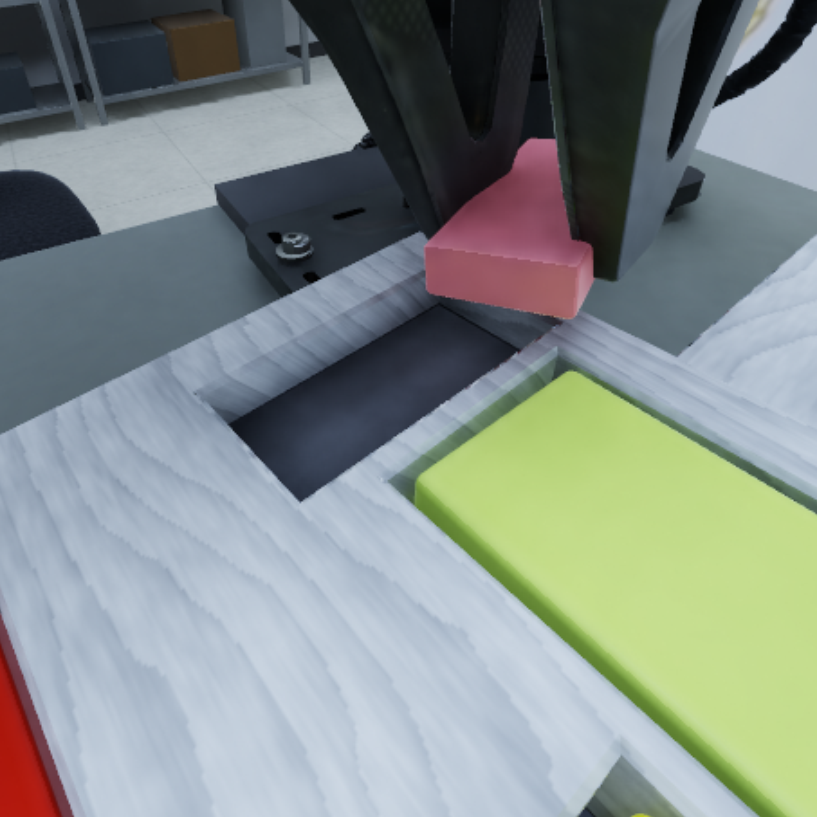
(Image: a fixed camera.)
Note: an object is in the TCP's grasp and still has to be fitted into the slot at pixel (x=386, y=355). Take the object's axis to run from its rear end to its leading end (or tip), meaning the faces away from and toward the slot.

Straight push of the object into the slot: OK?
Not yet. Tilt the object's rear end 6° to the right and 3° nearer to the camera, pivoting on its leading end. Roll it 19° clockwise, as seen from its rear end. Move the object 19.9 mm to the left and 23.1 mm nearer to the camera. Then slide it straight in.
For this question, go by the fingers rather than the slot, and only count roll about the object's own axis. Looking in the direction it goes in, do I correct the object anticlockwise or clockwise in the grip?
clockwise
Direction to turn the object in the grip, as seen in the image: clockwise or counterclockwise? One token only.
clockwise
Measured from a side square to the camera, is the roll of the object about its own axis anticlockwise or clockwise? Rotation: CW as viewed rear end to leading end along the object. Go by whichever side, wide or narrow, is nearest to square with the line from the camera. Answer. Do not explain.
clockwise
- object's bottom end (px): (545, 235)
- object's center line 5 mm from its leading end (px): (546, 203)
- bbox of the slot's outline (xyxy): [196, 262, 559, 503]
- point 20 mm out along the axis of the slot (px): (388, 224)
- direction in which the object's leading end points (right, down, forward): [0.15, 0.84, 0.53]
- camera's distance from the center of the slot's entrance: 8.2 cm
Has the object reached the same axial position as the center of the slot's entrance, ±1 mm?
no
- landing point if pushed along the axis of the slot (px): (537, 277)
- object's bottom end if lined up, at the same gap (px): (386, 311)
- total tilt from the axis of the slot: 7°
